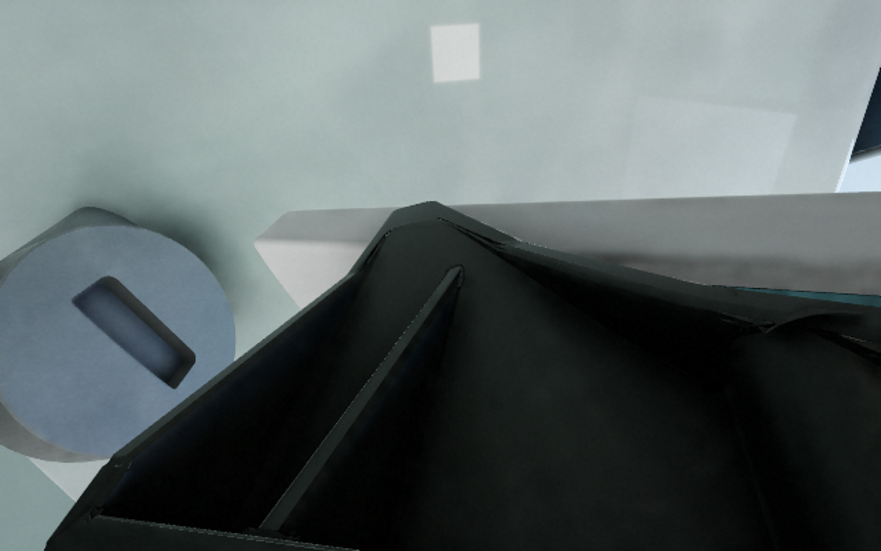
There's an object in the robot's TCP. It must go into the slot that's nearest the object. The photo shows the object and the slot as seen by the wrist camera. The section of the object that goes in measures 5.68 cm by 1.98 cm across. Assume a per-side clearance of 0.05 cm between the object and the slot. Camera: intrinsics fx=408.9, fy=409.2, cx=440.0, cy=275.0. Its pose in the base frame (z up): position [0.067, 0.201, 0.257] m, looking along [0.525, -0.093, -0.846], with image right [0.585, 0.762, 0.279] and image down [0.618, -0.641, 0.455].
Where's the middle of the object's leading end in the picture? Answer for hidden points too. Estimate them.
[309, 284]
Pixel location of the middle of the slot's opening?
[142, 333]
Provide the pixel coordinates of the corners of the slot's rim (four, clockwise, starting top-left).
[67, 302], [108, 270], [200, 358], [173, 392]
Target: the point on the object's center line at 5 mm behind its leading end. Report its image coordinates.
[319, 285]
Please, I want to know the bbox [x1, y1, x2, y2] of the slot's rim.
[67, 270, 200, 392]
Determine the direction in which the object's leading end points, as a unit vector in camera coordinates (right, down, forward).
[-0.85, -0.06, 0.53]
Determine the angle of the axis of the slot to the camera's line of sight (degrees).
34
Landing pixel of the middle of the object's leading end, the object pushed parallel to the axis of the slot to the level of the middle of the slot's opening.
[132, 334]
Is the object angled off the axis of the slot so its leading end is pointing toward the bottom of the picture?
No
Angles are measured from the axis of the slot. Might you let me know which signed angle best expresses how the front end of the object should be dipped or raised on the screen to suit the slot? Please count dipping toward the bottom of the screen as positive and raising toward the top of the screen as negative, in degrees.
+15°
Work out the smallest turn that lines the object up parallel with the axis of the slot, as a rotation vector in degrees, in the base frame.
[-20, 2, 5]
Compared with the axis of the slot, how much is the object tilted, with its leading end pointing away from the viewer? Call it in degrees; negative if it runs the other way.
+15
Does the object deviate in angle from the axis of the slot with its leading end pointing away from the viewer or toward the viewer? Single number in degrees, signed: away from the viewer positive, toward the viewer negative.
+15
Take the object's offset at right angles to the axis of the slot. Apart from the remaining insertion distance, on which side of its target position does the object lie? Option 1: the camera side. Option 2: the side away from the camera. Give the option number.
1
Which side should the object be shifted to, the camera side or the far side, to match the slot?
The far side, 4 mm.
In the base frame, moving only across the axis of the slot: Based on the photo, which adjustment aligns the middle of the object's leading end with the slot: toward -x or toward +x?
+x
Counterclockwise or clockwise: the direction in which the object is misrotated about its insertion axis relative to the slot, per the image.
counterclockwise
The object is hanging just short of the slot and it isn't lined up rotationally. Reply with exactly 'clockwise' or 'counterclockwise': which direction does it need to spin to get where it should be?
clockwise
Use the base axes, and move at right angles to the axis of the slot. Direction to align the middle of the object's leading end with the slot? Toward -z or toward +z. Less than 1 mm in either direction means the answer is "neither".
-z
